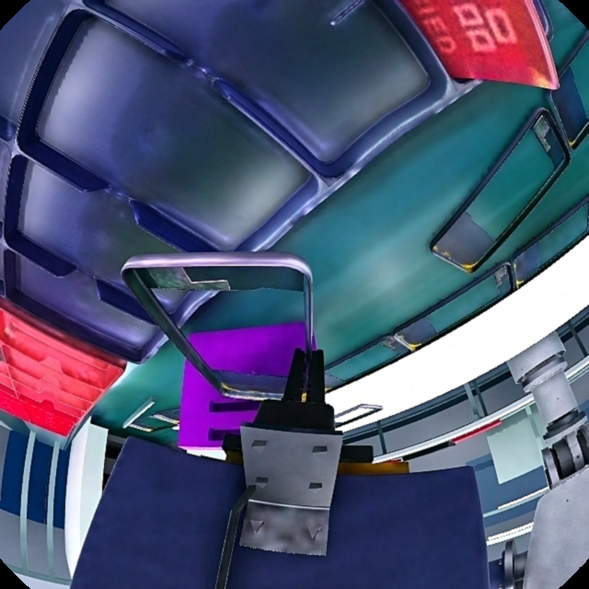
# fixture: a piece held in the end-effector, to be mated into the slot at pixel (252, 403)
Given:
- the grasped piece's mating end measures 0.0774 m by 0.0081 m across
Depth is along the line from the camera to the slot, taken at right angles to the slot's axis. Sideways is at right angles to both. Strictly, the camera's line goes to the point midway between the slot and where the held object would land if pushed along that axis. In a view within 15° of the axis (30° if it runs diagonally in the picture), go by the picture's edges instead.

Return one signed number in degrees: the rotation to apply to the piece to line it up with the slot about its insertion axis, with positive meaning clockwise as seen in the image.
-10
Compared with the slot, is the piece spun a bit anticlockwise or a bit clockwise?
clockwise
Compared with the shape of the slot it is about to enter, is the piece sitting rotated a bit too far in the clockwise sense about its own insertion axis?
Yes
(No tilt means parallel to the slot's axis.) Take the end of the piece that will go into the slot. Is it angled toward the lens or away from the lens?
Away from the lens
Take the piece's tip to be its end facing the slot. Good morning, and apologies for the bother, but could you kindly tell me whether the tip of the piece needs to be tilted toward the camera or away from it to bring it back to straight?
Toward
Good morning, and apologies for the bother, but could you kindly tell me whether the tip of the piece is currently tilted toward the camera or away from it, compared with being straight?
Away
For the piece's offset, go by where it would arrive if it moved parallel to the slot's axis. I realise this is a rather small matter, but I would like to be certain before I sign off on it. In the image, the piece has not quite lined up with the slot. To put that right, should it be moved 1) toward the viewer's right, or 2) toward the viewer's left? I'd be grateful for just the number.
2
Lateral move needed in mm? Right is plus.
-13.7 mm
